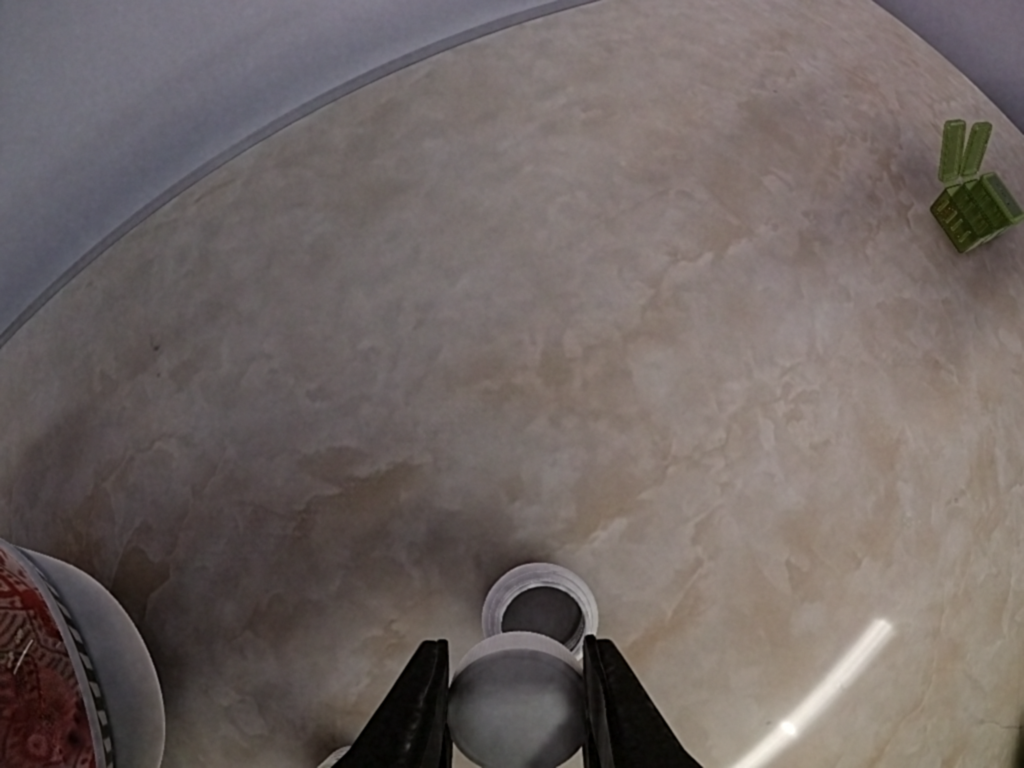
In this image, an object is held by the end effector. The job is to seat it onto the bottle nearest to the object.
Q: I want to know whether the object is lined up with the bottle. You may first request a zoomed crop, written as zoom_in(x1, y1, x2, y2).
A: zoom_in(380, 458, 690, 768)
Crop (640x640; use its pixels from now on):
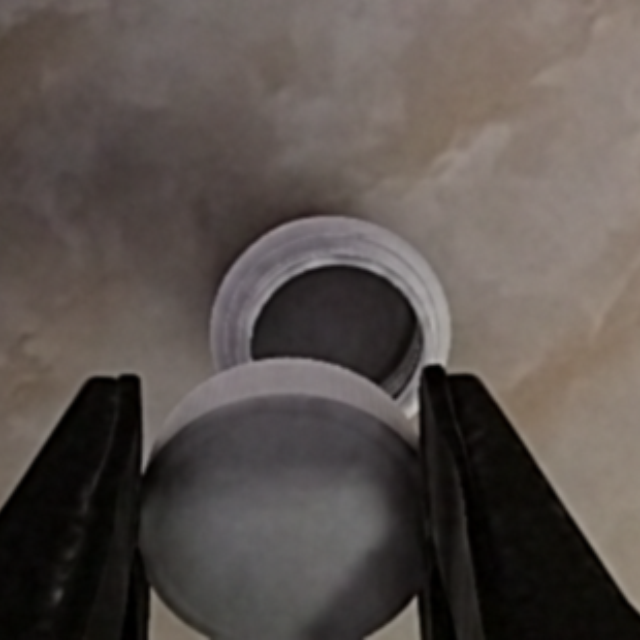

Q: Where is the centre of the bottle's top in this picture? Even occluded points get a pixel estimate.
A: (337, 348)

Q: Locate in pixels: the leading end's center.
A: (287, 486)

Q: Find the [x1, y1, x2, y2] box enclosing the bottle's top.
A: [239, 254, 433, 439]

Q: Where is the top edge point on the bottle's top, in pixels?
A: (337, 253)

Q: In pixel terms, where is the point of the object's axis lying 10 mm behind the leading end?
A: (286, 523)

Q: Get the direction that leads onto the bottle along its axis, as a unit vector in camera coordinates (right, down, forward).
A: [0.01, 0.34, 0.94]

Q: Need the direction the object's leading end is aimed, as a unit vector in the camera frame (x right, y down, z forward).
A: [0.02, 0.22, 0.98]

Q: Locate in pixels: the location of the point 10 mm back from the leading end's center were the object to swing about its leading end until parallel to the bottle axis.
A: (288, 511)

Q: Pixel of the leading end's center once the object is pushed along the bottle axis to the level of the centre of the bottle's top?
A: (286, 439)

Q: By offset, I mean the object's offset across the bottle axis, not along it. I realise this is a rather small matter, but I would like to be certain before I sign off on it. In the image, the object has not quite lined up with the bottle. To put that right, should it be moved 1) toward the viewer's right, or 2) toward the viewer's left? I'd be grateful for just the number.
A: 1

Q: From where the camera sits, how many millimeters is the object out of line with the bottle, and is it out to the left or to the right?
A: 6.3 mm, to the left

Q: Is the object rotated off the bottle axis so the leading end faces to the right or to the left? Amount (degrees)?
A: 0.6 degrees right

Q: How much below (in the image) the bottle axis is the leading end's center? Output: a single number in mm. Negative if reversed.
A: 11.8

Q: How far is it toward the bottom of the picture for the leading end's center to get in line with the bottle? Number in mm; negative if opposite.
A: -11.8

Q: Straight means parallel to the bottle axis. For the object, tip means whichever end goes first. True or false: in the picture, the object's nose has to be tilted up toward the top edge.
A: False

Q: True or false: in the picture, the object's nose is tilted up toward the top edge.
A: True
